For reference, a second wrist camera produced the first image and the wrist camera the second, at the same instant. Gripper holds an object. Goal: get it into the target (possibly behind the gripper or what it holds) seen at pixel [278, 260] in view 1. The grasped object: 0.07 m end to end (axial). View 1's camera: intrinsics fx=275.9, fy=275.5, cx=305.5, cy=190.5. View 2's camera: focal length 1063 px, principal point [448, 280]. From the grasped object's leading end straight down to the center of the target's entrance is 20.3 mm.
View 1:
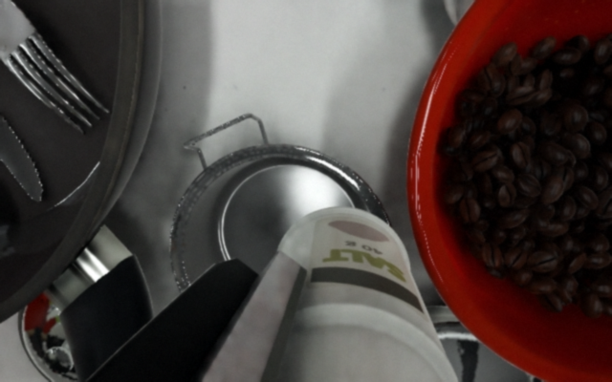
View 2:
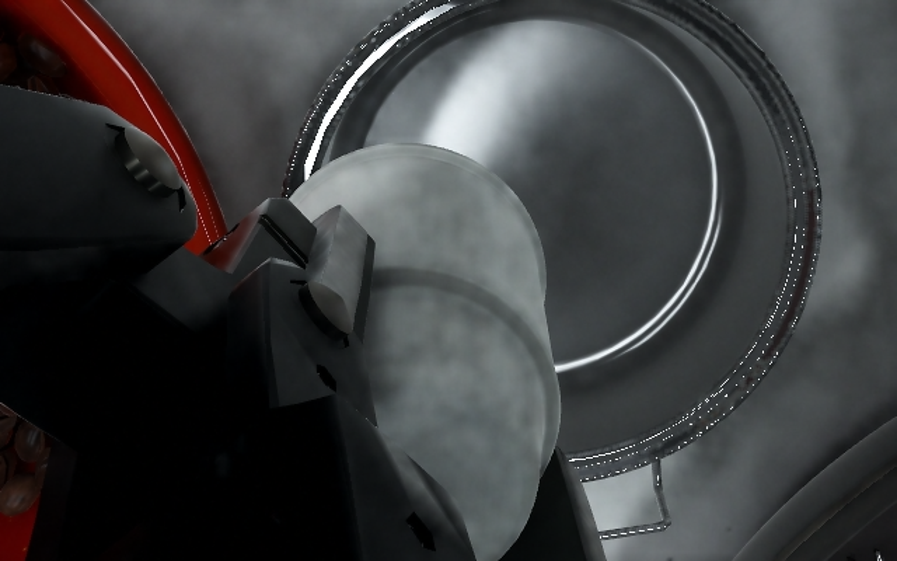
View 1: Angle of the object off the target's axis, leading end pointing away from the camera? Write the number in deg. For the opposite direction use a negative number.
0

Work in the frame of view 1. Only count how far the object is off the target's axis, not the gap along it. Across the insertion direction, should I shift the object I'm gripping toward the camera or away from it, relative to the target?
I should shift it away from the camera.

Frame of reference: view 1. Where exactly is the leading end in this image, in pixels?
[340, 270]

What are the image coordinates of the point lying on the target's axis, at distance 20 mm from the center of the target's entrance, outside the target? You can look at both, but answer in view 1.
[268, 283]

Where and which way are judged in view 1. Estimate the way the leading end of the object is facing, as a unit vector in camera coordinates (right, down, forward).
[0.11, -0.17, 0.98]

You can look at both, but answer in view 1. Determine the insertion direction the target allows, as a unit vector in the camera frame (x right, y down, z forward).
[0.09, -0.18, 0.98]

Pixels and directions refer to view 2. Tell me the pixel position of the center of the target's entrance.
[551, 244]

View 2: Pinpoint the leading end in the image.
[404, 280]

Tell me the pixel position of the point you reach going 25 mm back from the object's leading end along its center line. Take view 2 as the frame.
[404, 336]

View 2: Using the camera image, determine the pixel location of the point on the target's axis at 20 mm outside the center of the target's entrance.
[565, 278]

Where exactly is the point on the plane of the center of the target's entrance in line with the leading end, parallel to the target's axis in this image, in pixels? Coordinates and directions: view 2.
[406, 246]

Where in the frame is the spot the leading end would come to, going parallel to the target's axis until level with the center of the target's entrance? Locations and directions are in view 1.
[338, 248]
